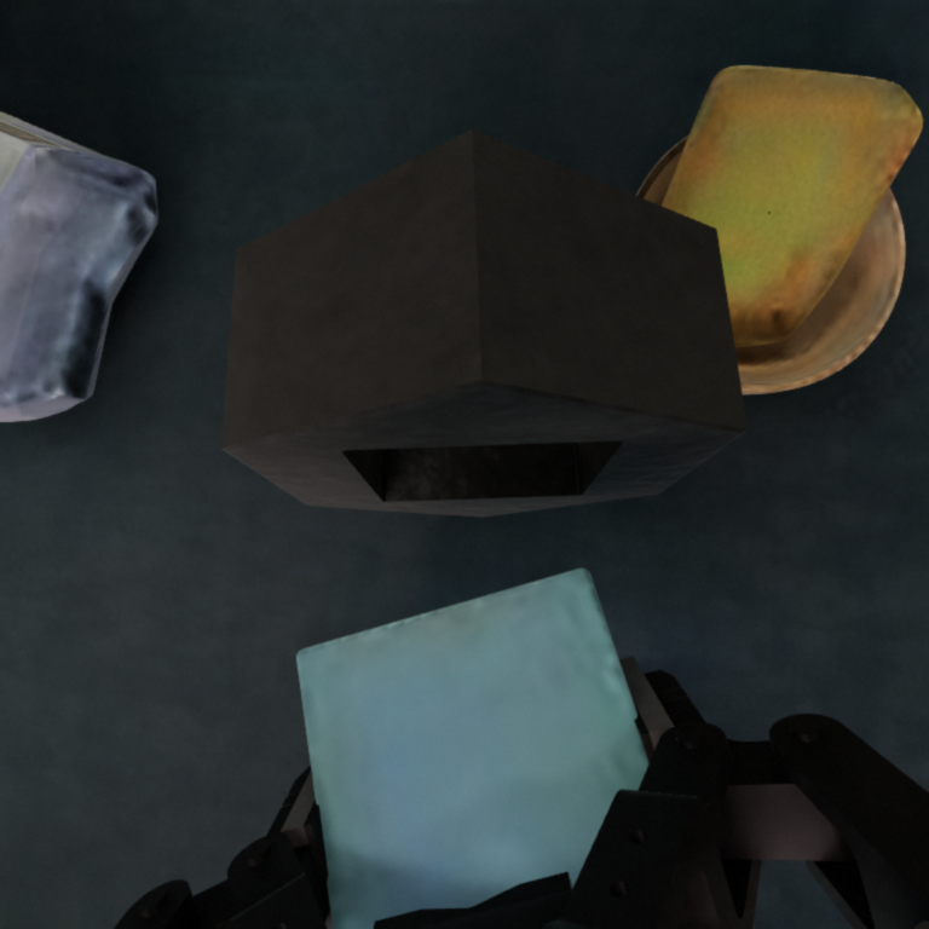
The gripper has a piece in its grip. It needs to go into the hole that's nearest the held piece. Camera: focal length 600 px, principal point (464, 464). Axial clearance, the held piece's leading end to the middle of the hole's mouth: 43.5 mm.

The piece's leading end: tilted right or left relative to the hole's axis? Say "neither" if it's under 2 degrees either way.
left

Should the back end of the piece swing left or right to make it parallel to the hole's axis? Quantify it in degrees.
left, 13 degrees

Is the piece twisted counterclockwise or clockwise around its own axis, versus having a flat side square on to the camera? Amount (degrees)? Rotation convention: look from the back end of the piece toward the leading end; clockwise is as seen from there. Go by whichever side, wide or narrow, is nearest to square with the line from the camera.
counterclockwise, 8 degrees

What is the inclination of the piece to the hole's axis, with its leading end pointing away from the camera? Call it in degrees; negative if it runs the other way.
+9

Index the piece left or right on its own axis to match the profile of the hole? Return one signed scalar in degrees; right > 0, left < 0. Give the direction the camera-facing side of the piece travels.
+7

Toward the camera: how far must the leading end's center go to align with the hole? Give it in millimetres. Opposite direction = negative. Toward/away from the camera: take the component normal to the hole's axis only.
-4.8

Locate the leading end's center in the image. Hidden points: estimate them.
(463, 624)

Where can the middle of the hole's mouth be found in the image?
(482, 476)

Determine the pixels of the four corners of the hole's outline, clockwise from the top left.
(340, 450), (624, 440), (581, 495), (383, 501)

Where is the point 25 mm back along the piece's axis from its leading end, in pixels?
(486, 717)

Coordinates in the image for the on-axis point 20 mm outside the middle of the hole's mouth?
(484, 541)

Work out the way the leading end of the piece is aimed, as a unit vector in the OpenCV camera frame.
[-0.25, -0.89, 0.39]

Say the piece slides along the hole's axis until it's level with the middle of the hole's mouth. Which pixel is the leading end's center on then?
(459, 473)
